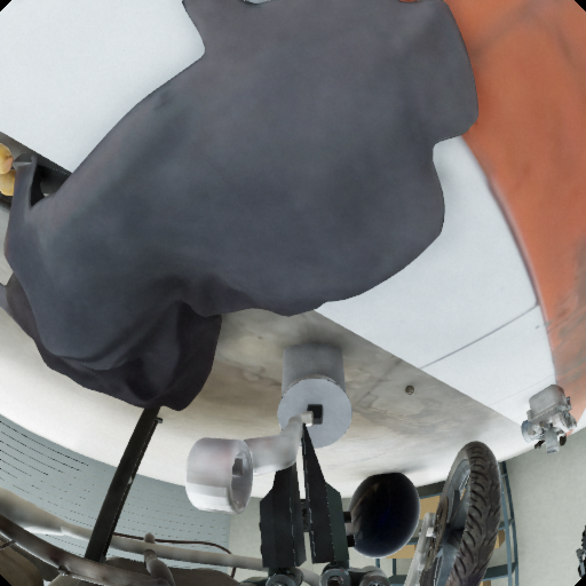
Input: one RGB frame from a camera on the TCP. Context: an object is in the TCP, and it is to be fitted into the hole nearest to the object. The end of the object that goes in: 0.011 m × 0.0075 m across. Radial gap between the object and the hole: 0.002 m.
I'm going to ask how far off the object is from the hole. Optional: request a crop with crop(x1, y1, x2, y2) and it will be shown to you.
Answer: crop(260, 360, 380, 480)
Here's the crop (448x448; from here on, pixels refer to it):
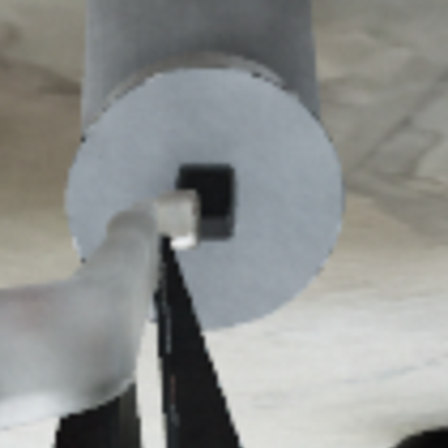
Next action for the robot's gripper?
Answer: Swing the object's back end 11° toward the bottom of the picture, pivoting on its leading end. Turn it 4° clockwise, as seen from its back end. Move the object 0.47 cm to the right and 0.25 cm toward the top of the picture. Then guide it straight in.
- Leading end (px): (181, 218)
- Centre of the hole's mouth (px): (205, 202)
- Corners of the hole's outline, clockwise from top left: (176, 164), (237, 164), (235, 240), (174, 240)
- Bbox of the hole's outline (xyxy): [174, 164, 237, 240]
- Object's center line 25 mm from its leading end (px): (180, 227)
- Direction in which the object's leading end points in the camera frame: [0.06, 0.38, 0.92]
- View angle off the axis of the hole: 14°
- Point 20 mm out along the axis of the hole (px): (208, 229)
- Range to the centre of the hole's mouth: 20.3 cm
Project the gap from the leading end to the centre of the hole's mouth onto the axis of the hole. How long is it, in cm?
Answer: Unclear from nearly end-on: roughly 0.00 to 1.90 cm. A side view would settle it.
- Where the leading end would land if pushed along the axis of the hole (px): (181, 215)
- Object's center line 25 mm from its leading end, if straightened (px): (181, 254)
